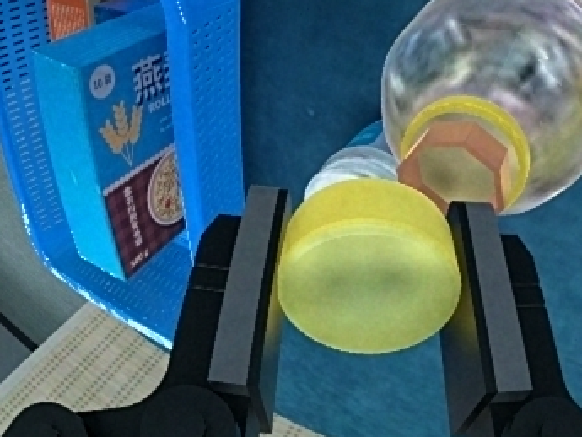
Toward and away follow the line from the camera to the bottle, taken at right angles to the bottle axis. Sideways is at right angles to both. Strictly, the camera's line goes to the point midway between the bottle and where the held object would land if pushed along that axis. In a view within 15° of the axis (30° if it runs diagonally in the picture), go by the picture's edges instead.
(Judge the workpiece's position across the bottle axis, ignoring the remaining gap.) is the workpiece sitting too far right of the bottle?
no
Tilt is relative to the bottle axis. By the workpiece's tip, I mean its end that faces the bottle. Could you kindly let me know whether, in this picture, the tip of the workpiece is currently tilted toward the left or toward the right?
The tip is tilted toward the left.
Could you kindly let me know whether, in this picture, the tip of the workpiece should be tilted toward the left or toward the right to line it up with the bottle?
The tip should be tilted toward the right.
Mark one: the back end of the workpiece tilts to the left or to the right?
right
